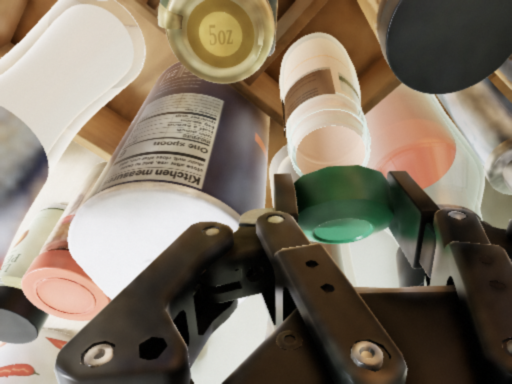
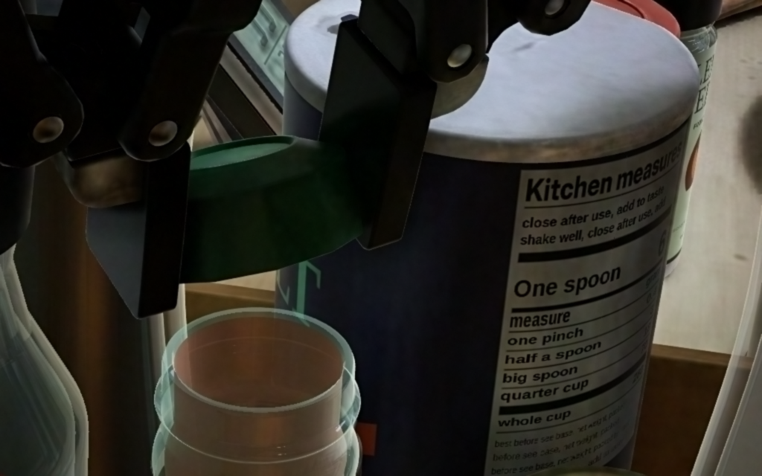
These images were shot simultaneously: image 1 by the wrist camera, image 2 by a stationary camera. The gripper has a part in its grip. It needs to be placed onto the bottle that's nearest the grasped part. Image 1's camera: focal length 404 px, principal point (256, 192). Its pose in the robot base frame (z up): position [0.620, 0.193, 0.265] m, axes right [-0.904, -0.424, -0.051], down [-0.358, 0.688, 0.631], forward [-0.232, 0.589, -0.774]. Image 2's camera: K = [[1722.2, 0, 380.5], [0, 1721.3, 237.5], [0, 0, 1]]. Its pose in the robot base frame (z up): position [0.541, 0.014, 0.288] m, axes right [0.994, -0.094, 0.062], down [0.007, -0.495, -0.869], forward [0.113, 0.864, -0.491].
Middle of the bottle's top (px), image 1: (330, 156)
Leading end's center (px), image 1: (336, 192)
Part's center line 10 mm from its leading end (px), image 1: (339, 214)
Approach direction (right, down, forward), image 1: [0.05, -0.63, 0.77]
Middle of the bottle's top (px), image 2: (259, 357)
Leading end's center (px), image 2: (250, 249)
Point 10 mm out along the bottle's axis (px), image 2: (260, 310)
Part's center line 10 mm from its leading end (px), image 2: (238, 194)
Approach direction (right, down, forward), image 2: [-0.06, 0.87, 0.49]
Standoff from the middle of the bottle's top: 21.2 mm
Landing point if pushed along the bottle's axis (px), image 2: (247, 350)
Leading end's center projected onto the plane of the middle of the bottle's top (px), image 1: (331, 162)

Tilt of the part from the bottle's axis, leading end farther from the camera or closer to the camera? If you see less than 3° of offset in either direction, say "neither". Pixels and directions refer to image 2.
Closer

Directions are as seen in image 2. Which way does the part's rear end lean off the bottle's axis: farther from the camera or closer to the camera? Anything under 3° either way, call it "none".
Farther

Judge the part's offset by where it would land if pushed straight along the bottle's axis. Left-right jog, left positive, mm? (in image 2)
-2.2 mm

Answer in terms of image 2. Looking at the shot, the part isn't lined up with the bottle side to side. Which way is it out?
Left

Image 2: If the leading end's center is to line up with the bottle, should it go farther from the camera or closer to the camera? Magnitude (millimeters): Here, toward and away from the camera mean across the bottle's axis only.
2.1 mm closer

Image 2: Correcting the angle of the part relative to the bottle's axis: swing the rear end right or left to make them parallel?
Right

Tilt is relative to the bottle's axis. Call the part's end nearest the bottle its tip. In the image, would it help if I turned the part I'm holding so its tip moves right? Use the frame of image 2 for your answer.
No

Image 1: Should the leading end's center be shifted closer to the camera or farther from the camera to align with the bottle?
Closer

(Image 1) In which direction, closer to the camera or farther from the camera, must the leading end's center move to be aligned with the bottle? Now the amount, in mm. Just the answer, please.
3.0 mm closer
